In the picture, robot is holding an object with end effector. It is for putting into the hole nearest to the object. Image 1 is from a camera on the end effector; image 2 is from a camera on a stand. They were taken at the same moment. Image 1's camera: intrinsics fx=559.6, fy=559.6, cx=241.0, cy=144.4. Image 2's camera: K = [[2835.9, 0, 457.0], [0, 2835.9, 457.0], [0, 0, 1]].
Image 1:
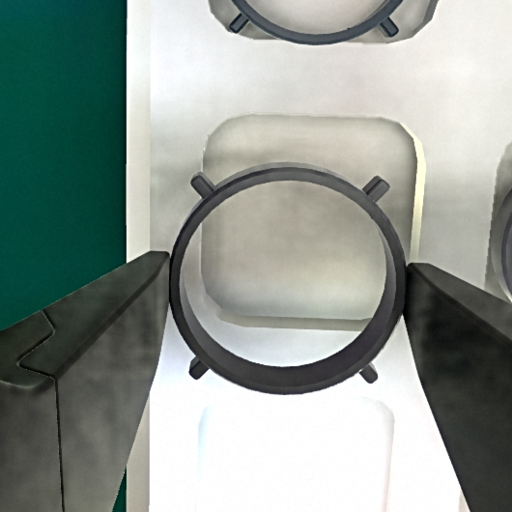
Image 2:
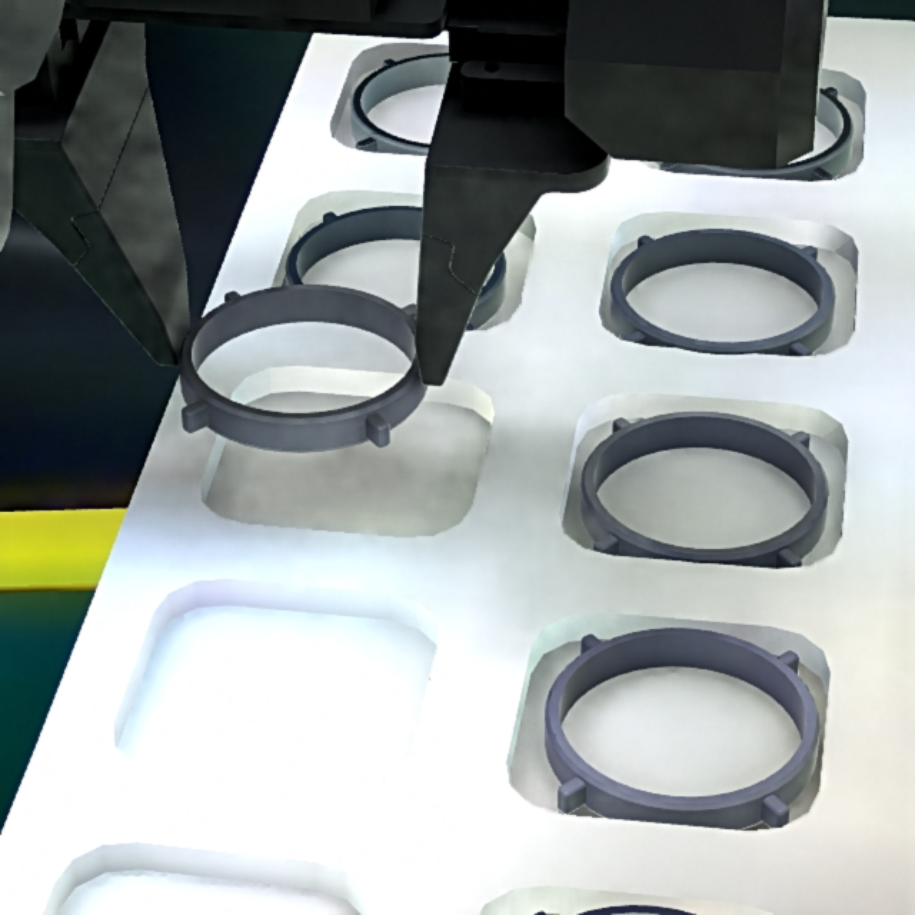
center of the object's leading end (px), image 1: [284, 272]
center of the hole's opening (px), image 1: [309, 225]
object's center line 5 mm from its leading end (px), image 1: [286, 281]
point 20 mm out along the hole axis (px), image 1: [321, 254]
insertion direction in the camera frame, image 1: [0.01, -0.15, 0.99]
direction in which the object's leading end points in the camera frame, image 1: [0.00, -0.14, 0.99]
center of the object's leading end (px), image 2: [305, 382]
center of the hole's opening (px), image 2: [349, 448]
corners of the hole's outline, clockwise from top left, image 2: [243, 361], [503, 382], [464, 543], [184, 519]
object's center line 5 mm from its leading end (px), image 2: [304, 360]
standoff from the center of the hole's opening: 18.0 mm
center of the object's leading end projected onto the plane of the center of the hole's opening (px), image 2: [308, 460]
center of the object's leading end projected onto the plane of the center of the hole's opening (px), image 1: [279, 243]

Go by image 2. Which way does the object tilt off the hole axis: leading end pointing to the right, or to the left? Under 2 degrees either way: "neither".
neither

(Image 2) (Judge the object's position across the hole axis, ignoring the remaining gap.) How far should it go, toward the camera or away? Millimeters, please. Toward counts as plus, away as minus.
-3.3 mm

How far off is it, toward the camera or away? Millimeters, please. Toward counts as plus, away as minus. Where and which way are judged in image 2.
+3.3 mm
